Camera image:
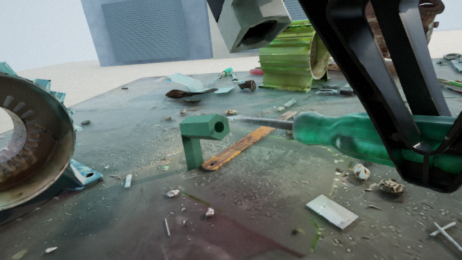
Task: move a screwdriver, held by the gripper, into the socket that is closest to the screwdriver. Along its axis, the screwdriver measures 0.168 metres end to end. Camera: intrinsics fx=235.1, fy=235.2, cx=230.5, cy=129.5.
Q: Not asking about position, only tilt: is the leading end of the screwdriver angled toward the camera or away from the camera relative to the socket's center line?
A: Away
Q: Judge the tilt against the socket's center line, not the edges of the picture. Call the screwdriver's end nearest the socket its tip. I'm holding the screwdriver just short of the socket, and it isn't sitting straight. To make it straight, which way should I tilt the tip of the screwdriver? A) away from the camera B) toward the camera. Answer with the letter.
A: B
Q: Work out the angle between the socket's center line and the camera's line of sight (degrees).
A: 31.0°
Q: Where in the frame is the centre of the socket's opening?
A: (219,127)
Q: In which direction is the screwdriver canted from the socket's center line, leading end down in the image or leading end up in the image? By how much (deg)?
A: Up, 6.2°
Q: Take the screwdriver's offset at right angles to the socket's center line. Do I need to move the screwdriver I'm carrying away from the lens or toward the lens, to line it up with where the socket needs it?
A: I need to move it toward the lens.
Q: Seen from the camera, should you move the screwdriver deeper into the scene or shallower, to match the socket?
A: Shallower
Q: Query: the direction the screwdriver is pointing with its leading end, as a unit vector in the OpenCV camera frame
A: [-0.50, -0.12, 0.86]
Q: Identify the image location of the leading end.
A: (227,117)
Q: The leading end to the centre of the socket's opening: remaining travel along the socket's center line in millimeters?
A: 2.3 mm
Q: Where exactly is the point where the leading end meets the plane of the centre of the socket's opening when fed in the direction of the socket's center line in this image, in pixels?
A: (226,117)
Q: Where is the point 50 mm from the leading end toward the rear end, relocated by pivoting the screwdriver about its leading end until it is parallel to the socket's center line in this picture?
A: (268,113)
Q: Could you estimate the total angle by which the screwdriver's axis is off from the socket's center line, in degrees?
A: 7.3°
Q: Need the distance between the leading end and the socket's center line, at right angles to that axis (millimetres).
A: 11.0 mm
